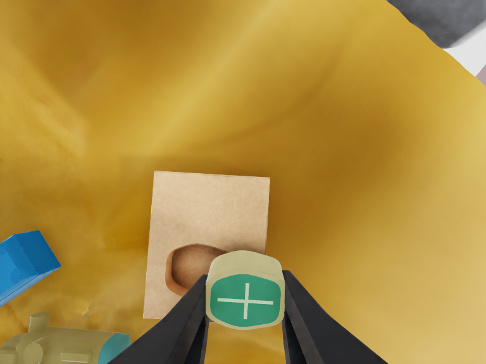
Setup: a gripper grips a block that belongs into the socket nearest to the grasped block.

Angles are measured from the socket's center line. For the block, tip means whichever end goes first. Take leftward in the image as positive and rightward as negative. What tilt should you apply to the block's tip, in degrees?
-3.4°

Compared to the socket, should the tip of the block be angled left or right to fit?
Right.

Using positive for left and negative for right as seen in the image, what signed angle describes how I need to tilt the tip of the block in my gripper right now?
-3.4°

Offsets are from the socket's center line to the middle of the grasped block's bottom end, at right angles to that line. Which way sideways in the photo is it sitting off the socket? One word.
right

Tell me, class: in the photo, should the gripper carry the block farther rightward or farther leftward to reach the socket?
It should carry it farther leftward.

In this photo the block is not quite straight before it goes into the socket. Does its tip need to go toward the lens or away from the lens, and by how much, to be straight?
Away from the lens, 11.2°
